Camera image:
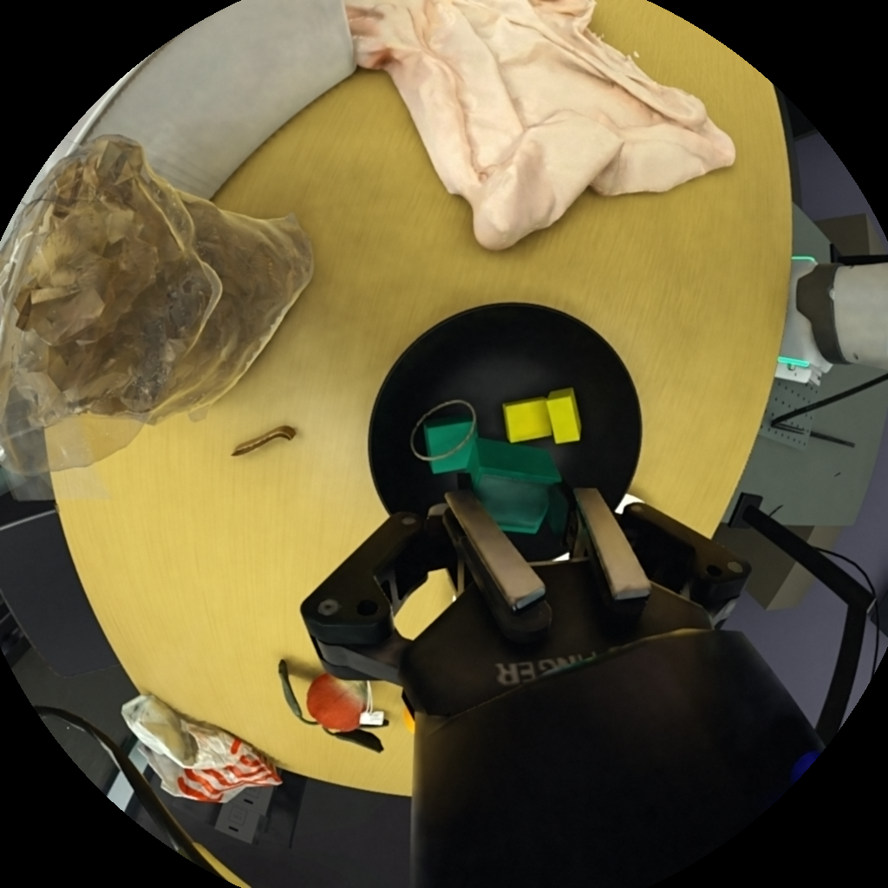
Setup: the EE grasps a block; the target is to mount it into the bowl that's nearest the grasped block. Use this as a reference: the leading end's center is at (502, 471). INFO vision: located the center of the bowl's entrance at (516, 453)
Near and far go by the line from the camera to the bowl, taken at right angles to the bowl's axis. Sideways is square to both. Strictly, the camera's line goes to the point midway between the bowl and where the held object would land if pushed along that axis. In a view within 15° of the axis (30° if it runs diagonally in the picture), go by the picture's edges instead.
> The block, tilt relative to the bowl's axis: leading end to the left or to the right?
right
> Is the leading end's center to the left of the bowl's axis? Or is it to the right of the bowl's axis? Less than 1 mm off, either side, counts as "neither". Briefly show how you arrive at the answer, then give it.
Leading end at (502, 471), bowl at (516, 453)
Gap along the axis ≈ 13.4 mm
Pushed straight in, it lands at (498, 462)
Its miss has a component of 19.7 px to the left
Scale that way ≈ 1.73 px/mm
Offset = 19.7 / 1.73 = 11.4 mm
So: left
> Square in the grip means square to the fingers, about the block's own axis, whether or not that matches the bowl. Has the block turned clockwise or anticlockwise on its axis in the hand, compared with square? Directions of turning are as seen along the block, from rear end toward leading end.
clockwise
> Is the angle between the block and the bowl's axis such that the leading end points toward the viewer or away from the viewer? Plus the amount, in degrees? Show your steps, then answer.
Leading end at (502, 471)
20 mm back along its center line: (508, 495)
If it were straight, that would be at (509, 486)
The difference has a component of 7.6 px away from the viewer
At about 1.81 px/mm, that's 7.6 / 1.81 = 4.2 mm
Its rear end leans asin(4.2 / 20) = 12° that way, so its leading end points toward the viewer
So: toward, 12 degrees
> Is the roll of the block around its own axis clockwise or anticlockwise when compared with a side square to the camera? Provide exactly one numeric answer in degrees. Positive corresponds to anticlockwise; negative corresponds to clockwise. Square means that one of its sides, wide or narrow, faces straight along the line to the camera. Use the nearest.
-28
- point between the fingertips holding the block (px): (506, 489)
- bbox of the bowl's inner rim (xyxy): [372, 306, 639, 569]
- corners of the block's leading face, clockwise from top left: (474, 436), (548, 449), (526, 501), (458, 491)
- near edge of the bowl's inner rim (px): (441, 325)
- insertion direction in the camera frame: [-0.01, -0.29, 0.96]
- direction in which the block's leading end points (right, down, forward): [0.00, -0.52, 0.86]
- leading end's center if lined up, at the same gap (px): (521, 461)
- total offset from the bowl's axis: 11.4 mm
